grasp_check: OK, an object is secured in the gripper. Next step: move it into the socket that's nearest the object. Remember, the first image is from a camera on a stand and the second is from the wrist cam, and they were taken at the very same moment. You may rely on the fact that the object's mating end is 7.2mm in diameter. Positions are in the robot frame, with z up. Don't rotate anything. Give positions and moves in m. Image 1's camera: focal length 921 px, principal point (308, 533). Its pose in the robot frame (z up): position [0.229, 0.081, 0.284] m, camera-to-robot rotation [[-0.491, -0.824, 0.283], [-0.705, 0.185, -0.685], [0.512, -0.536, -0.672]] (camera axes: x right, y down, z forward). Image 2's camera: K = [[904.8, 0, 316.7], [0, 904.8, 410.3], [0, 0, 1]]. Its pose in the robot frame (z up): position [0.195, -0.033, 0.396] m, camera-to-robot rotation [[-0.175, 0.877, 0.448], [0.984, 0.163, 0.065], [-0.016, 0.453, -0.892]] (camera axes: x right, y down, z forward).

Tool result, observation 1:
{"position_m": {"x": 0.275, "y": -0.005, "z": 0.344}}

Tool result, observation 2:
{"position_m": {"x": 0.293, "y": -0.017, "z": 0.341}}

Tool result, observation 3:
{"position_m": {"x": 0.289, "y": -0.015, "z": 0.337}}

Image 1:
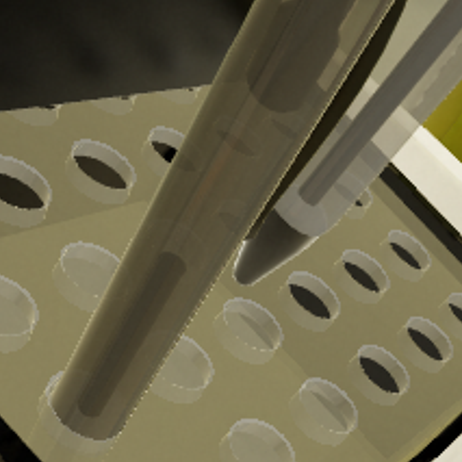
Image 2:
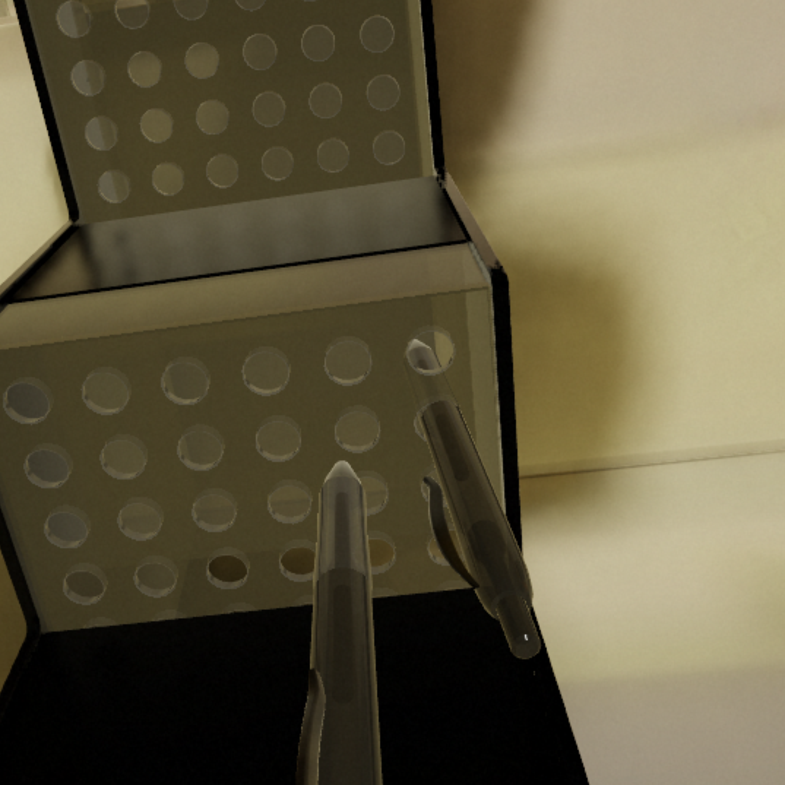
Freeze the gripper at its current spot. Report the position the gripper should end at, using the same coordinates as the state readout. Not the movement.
{"x": 0.289, "y": -0.015, "z": 0.337}
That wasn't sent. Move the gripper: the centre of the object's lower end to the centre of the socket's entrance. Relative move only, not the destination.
{"x": -0.001, "y": 0.004, "z": -0.016}
